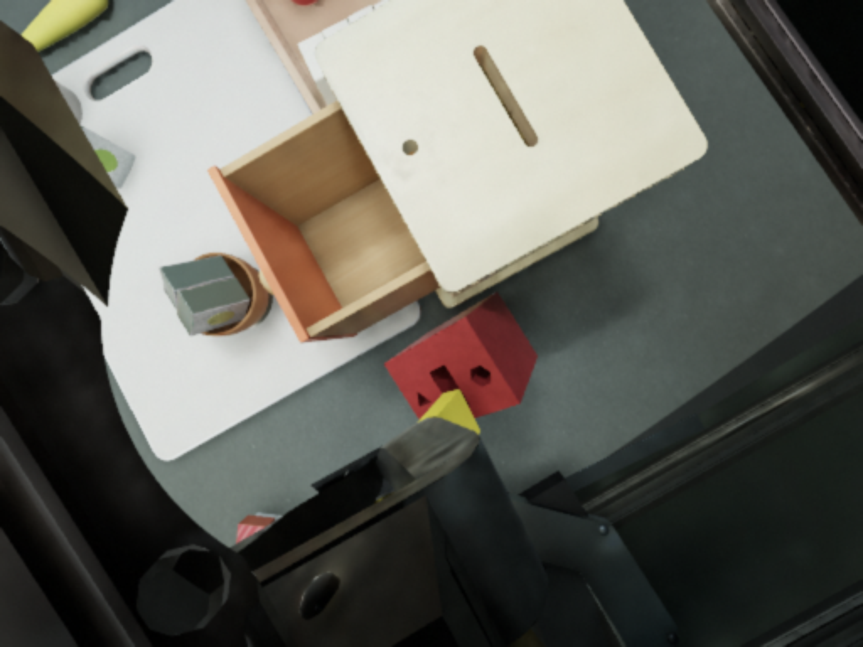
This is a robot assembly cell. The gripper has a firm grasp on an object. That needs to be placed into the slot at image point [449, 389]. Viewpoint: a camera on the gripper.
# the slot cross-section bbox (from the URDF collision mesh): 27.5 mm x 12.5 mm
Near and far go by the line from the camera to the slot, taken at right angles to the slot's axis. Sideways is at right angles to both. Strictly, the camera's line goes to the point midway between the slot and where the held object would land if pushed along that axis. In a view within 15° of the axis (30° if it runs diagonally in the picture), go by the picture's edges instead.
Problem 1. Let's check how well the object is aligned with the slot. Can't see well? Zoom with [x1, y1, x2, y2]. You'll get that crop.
[370, 310, 540, 480]
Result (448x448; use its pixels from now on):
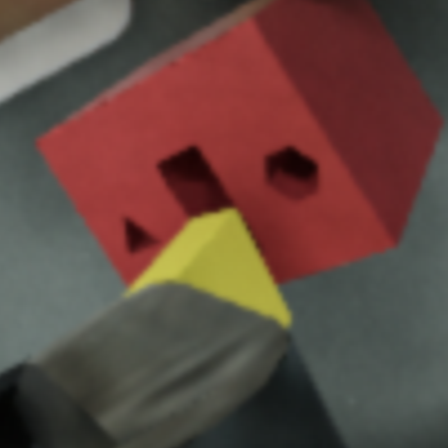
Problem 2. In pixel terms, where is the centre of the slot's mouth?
(209, 208)
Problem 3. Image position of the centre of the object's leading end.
(243, 265)
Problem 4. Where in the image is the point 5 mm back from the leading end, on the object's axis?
(233, 280)
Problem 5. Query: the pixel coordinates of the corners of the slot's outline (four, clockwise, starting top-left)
(153, 164), (196, 144), (266, 254), (221, 270)
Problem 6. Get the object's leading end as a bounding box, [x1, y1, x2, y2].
[196, 204, 292, 323]
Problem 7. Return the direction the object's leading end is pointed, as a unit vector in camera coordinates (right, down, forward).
[0.48, -0.30, 0.82]
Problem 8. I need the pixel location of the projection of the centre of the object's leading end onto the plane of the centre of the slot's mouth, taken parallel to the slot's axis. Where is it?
(265, 233)
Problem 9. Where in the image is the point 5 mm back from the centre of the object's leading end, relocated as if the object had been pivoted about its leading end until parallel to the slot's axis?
(234, 280)
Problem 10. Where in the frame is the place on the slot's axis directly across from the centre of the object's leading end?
(184, 237)
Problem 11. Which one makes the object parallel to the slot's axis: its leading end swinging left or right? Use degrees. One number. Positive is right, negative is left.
-1
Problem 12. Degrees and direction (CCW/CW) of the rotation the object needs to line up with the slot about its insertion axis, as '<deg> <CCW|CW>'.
7 CCW
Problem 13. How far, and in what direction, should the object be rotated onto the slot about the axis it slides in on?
7 degrees counterclockwise
